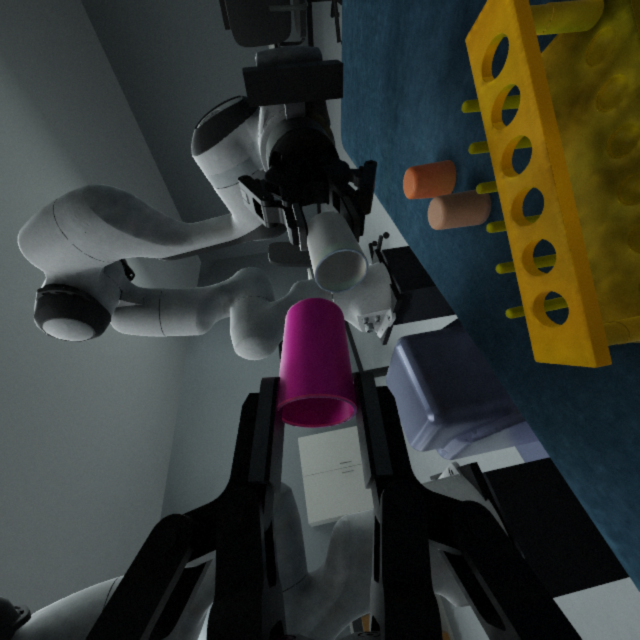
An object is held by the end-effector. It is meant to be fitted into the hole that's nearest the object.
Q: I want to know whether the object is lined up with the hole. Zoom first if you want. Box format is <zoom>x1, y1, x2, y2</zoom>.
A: <zoom>120, 180, 440, 500</zoom>
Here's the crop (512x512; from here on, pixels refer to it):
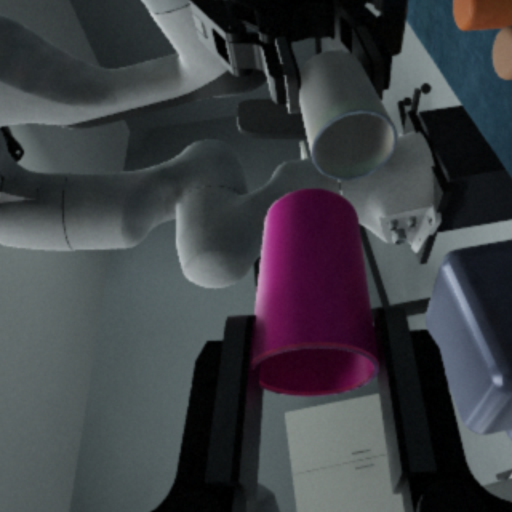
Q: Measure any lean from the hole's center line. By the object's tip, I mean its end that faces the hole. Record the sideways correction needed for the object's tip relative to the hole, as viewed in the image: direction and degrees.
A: Left, 9°
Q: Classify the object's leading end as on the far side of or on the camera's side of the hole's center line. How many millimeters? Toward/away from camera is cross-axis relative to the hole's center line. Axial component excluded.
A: camera's side, 15 mm
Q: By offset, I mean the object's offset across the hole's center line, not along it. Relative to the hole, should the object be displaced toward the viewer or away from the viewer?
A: Away from the viewer
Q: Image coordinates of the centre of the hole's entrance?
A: (354, 148)
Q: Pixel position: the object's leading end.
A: (311, 214)
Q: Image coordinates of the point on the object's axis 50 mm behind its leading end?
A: (316, 363)
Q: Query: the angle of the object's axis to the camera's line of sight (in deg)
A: 49°
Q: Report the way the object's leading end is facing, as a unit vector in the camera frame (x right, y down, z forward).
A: [-0.04, -0.77, 0.64]
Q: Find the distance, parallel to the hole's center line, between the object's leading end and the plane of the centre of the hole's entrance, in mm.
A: 41 mm
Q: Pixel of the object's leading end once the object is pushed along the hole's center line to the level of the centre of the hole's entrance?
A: (293, 137)
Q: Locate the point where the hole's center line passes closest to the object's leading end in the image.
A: (382, 222)
